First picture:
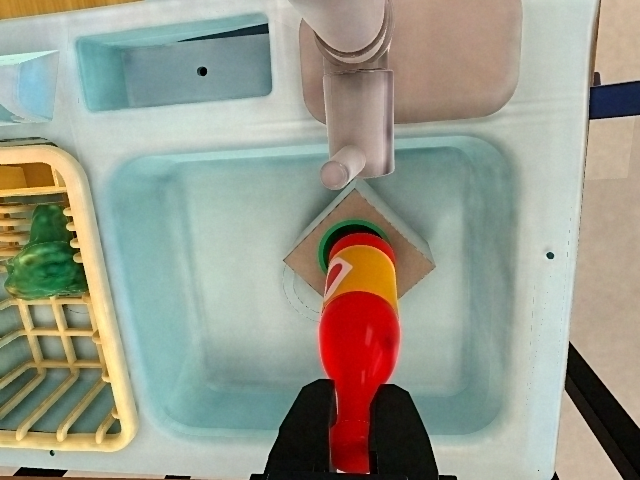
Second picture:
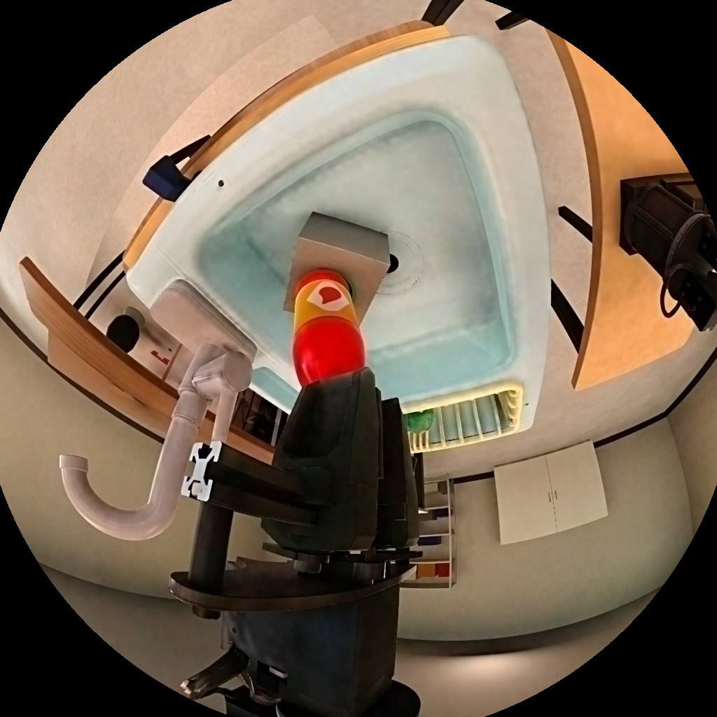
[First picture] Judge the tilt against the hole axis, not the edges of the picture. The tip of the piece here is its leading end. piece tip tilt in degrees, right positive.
-3
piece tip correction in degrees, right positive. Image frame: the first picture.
3
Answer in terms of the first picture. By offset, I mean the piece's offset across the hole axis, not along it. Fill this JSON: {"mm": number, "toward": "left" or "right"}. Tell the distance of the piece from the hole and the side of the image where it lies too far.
{"mm": 3.6, "toward": "right"}
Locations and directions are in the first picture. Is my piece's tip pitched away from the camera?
No.
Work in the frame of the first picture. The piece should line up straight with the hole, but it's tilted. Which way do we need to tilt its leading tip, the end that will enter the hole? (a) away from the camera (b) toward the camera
a
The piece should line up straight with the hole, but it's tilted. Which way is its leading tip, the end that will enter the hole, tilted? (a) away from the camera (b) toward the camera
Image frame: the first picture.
b
